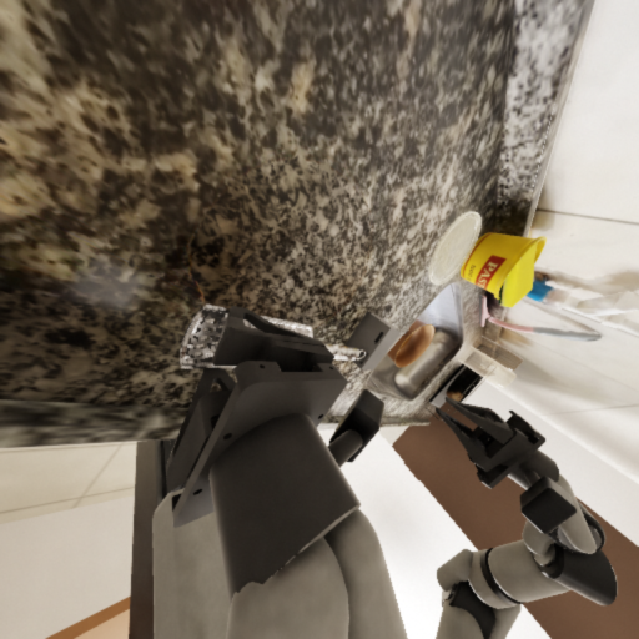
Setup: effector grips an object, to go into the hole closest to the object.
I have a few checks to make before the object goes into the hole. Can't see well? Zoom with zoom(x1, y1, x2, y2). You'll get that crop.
zoom(310, 270, 440, 400)
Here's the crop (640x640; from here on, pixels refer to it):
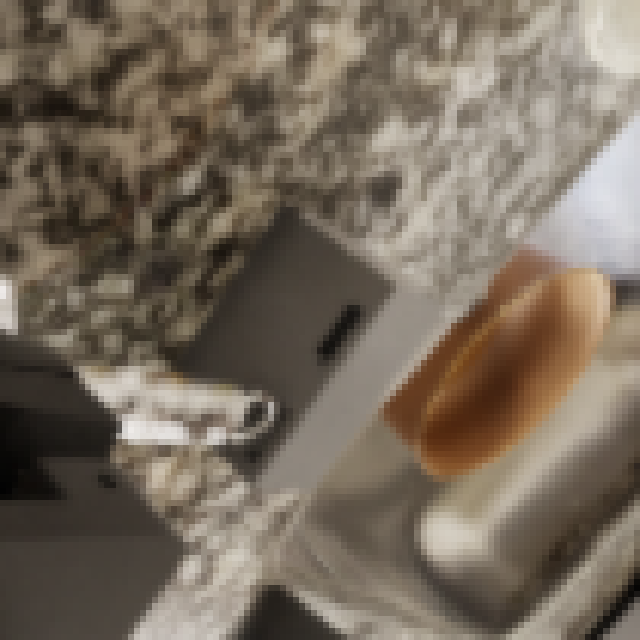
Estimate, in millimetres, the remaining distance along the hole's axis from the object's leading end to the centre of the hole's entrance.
Can't tell exactly from this far: about 0 to 14 mm. A closer look would settle it.
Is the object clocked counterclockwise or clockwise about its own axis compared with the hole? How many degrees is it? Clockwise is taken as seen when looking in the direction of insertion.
Unclear from this view: somewhere between 16° clockwise and 12° counterclockwise. A closer look or another angle would help.
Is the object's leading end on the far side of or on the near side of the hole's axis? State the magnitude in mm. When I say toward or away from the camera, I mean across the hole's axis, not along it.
Hard to tell from this view: probably between 4 mm to the near side and 6 mm to the far side. I'd look again from closer, or from another side.
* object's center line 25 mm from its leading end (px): (224, 413)
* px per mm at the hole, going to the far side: 2.7
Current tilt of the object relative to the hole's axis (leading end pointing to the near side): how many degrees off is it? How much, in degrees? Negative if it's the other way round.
2
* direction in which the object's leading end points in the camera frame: [0.71, 0.18, 0.68]
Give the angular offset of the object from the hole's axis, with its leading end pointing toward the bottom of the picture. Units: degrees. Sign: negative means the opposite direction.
-1
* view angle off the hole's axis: 31°
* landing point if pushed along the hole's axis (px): (273, 419)
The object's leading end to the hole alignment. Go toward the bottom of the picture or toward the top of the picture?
down
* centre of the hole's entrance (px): (267, 433)
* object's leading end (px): (270, 418)
